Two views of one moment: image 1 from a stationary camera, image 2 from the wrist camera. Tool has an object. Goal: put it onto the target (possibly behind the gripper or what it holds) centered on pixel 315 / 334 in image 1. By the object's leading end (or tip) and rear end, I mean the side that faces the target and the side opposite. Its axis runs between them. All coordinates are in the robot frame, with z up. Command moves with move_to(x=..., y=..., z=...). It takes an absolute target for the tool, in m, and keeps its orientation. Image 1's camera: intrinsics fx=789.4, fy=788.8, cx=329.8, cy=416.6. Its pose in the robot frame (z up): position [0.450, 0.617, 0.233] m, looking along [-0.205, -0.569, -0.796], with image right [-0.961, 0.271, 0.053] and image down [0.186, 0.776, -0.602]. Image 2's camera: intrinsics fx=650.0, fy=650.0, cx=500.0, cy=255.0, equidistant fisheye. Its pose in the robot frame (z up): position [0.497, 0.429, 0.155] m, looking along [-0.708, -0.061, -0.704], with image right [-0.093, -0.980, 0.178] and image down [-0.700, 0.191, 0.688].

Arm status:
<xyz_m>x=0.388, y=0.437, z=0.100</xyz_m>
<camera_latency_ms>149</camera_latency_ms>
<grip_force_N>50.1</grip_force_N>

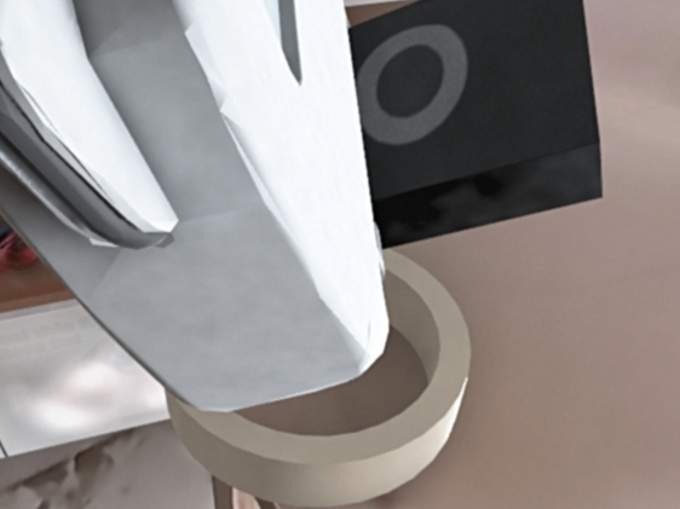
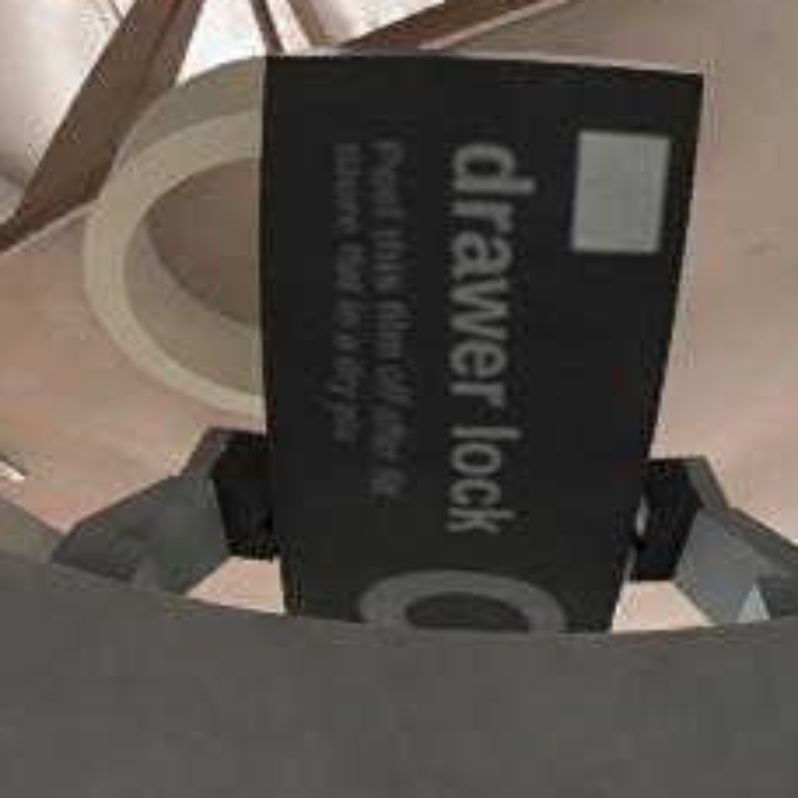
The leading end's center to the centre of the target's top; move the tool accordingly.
move_to(x=0.402, y=0.463, z=0.065)
